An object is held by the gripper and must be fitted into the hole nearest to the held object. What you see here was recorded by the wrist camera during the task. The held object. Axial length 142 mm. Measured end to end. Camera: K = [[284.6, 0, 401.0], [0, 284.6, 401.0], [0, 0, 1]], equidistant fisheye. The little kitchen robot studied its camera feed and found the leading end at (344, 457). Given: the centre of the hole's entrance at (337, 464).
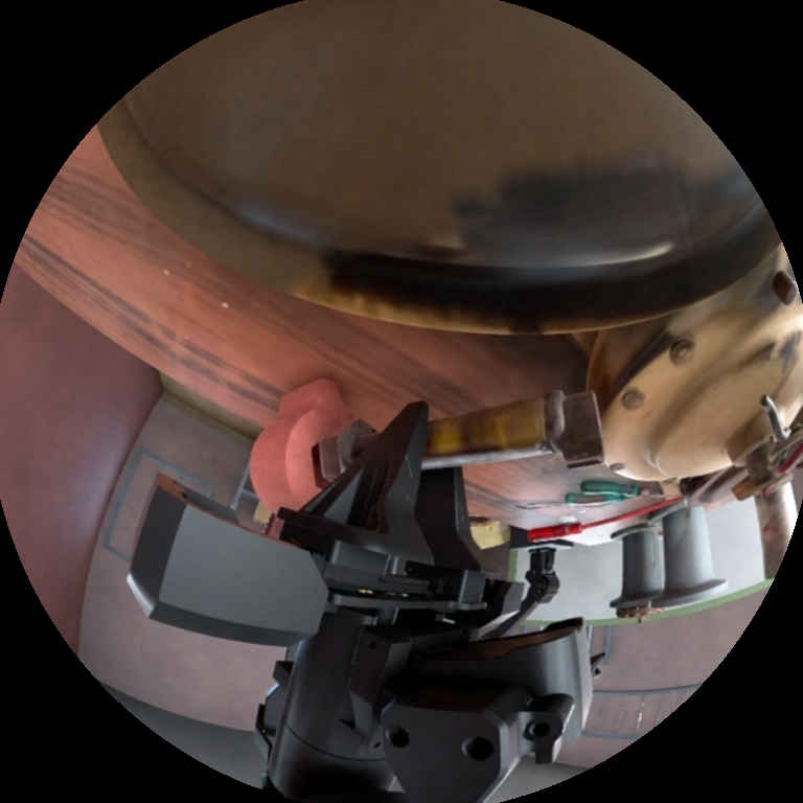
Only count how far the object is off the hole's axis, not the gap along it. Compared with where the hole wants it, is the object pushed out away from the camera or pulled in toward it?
Pushed out
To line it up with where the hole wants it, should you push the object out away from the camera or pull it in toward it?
Pull in
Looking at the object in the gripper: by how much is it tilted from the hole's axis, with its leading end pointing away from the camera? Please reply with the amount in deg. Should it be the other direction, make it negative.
4.5
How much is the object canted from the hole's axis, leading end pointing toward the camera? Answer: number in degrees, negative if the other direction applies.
-4.5
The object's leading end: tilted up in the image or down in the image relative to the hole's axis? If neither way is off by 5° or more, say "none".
none
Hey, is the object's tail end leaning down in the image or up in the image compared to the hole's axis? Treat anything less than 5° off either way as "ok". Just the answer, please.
ok
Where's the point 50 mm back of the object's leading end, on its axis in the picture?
(406, 448)
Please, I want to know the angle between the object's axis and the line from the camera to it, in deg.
38.8°
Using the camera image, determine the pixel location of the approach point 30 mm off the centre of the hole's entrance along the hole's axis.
(373, 460)
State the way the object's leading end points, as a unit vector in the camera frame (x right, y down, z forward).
[-0.76, 0.22, 0.61]
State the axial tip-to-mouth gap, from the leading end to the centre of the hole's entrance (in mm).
4.0 mm
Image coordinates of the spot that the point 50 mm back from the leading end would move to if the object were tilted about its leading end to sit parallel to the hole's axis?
(410, 447)
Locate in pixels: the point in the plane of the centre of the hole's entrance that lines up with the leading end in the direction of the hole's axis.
(340, 457)
